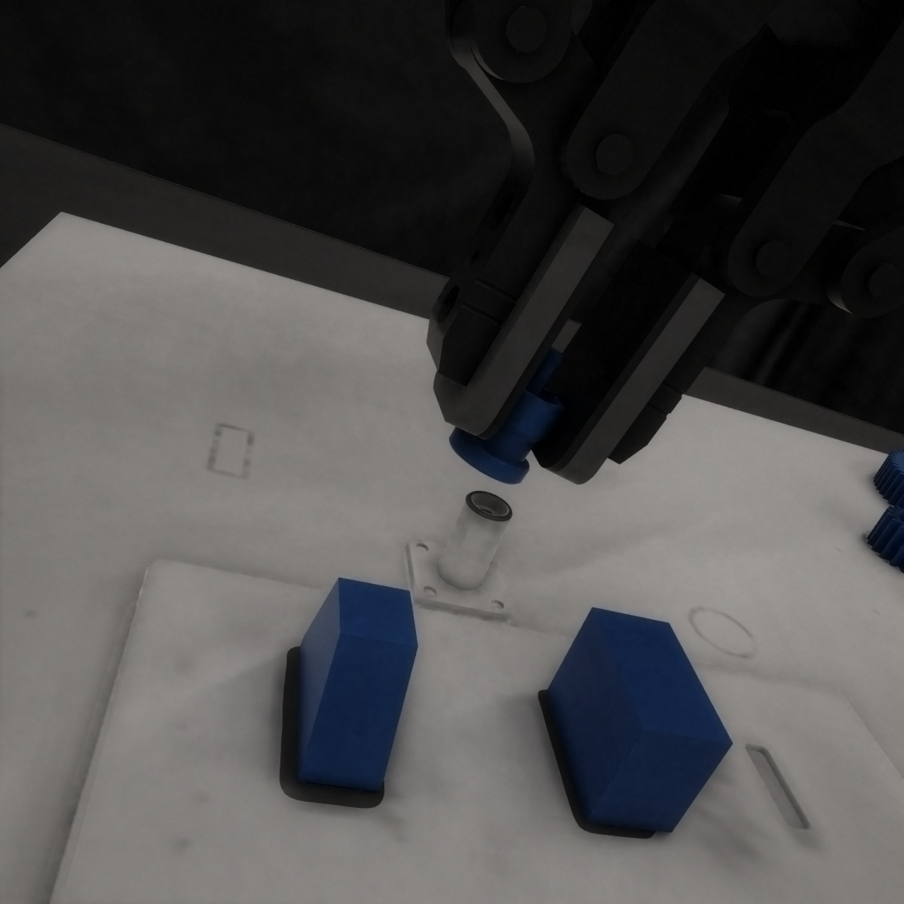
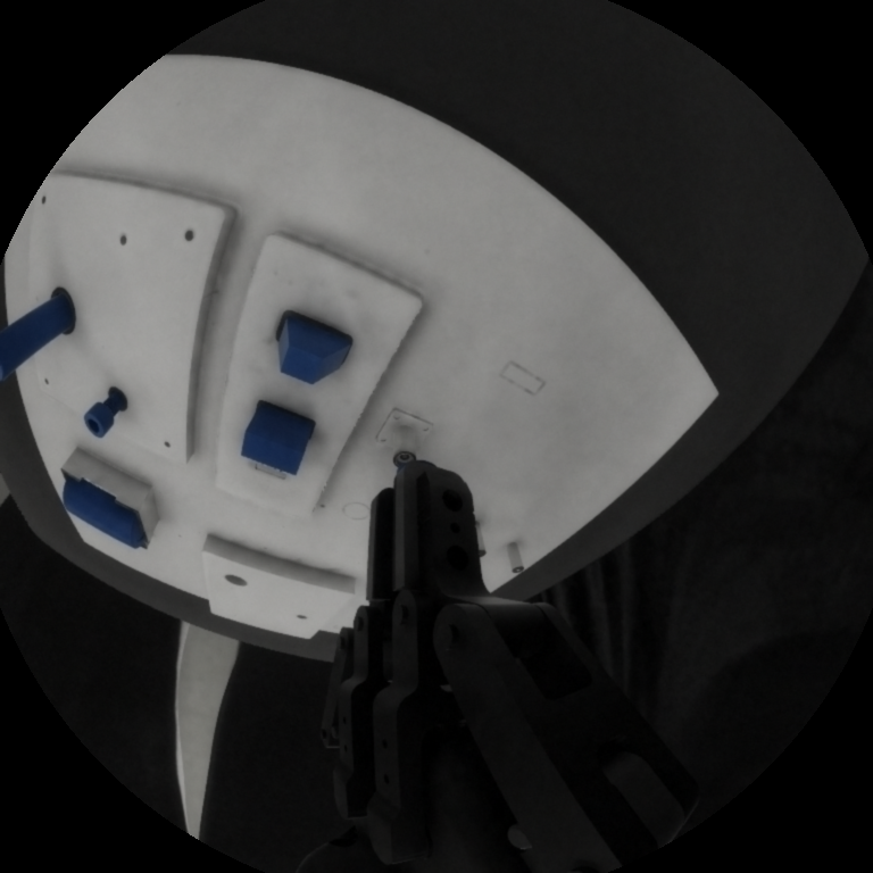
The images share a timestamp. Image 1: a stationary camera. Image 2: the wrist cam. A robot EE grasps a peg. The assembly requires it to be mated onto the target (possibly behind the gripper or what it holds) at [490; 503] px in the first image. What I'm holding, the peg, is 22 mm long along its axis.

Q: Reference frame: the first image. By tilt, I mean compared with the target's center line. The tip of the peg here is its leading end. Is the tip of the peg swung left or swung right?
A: It's swung left.
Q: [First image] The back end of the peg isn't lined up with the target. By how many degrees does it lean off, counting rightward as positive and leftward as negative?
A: +9°
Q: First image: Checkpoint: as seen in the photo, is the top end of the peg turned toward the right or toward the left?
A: right
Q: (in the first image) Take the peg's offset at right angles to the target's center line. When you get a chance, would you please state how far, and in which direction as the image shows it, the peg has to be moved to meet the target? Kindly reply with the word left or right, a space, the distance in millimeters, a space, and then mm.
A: right 3.7 mm
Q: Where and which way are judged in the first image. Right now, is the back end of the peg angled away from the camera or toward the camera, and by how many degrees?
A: Away from the camera, 9 degrees
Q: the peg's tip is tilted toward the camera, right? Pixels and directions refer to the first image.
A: yes
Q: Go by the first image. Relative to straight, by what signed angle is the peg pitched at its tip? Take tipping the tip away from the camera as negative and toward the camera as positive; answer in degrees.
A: +9°
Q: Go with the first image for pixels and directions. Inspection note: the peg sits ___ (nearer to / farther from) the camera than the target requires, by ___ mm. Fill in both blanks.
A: Farther from, 2.1 mm
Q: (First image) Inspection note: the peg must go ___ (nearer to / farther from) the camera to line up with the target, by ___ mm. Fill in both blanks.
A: Nearer to, 2.1 mm
